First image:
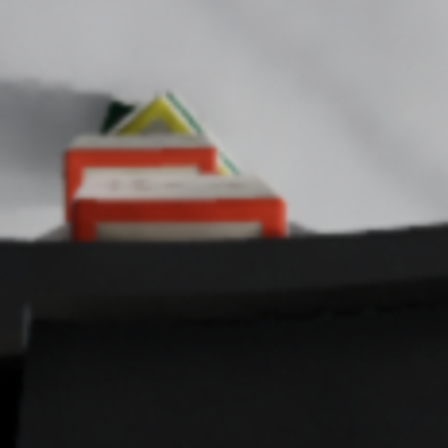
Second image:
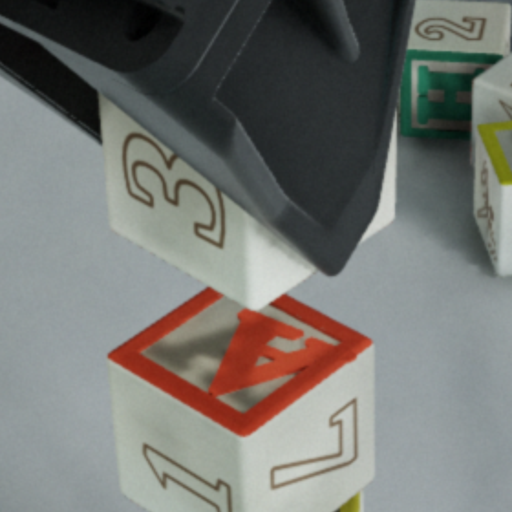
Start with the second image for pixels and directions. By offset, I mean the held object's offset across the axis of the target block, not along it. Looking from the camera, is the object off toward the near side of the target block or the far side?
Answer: Near side
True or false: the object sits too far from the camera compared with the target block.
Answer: False
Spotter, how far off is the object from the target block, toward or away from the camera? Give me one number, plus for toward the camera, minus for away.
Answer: +5.3 mm
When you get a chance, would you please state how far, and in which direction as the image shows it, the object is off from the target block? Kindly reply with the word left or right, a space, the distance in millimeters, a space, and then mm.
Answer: right 2.8 mm
